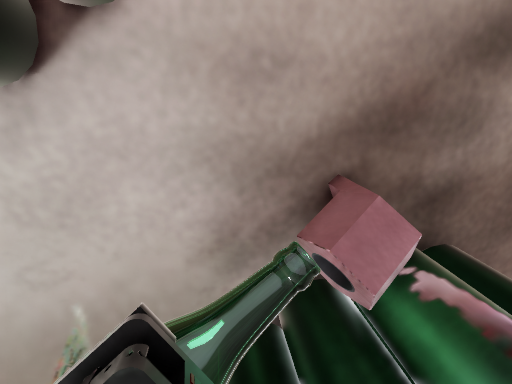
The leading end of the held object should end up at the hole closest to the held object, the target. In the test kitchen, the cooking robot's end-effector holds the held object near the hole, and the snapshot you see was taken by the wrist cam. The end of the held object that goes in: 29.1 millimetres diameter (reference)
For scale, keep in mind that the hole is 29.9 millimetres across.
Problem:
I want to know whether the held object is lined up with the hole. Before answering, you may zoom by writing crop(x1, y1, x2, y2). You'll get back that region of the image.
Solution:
crop(160, 164, 380, 384)
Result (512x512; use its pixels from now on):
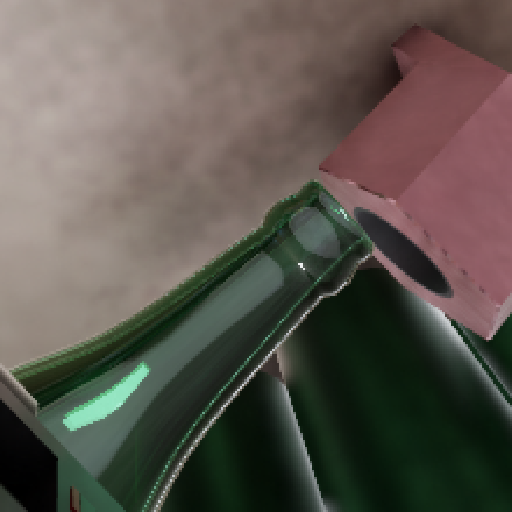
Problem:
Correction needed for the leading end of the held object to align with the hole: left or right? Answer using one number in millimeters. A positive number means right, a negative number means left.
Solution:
+17.7
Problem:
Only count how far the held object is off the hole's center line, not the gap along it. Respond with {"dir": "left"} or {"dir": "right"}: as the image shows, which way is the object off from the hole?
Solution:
{"dir": "left"}
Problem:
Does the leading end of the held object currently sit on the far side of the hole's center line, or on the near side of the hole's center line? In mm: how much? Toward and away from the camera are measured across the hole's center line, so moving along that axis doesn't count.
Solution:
Unclear from this view: somewhere between 8.0 mm to the near side and 3.0 mm to the far side. I'd look again from closer, or from another side.
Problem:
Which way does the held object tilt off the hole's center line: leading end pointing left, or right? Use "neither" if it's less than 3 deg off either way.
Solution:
right
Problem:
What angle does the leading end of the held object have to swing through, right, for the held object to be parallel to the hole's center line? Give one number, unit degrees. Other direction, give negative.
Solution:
-6
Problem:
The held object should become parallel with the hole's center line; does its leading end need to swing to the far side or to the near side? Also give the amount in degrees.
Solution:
9 deg to the far side
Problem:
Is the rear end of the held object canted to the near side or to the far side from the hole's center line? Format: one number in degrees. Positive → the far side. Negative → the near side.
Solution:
+9
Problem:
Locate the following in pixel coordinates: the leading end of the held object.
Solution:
[343, 212]
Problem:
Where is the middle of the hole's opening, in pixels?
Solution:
[399, 251]
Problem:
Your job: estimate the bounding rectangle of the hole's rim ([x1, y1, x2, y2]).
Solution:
[356, 210, 448, 294]
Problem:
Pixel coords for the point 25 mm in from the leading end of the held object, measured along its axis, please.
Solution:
[277, 271]
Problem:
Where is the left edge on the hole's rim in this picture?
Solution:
[357, 212]
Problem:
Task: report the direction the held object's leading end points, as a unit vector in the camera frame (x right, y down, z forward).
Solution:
[0.76, -0.65, 0.07]
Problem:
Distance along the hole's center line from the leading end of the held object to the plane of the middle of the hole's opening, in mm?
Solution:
2.6 mm
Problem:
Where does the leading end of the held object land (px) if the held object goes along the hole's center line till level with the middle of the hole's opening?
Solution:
[349, 205]
